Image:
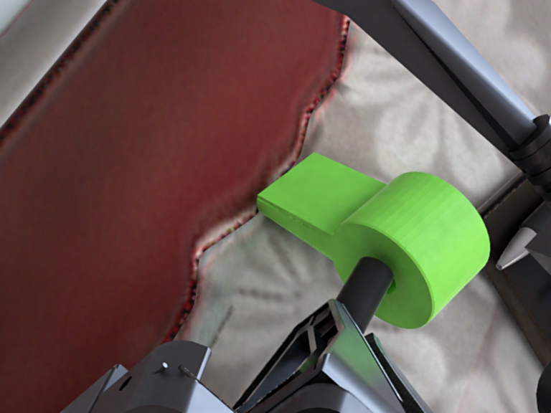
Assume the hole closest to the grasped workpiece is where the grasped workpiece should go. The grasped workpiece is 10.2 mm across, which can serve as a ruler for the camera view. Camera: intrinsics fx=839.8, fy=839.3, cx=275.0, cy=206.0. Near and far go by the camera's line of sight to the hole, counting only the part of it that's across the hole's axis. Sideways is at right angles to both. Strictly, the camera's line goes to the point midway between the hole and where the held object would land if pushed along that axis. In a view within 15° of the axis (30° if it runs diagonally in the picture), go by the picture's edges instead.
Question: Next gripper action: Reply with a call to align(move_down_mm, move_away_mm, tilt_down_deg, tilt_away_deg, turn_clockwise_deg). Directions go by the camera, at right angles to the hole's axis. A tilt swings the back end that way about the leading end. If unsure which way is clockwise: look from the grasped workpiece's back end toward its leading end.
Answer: align(1.9, 5.3, -15, 3, 0)
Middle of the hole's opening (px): [379, 277]
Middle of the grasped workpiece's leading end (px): [375, 270]
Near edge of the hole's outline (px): [387, 269]
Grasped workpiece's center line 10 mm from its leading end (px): [359, 299]
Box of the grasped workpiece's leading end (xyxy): [357, 256, 393, 284]
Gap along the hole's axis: 3 mm
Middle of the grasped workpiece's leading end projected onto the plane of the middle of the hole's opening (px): [382, 264]
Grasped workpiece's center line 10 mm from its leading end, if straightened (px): [350, 293]
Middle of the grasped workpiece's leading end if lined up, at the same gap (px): [372, 283]
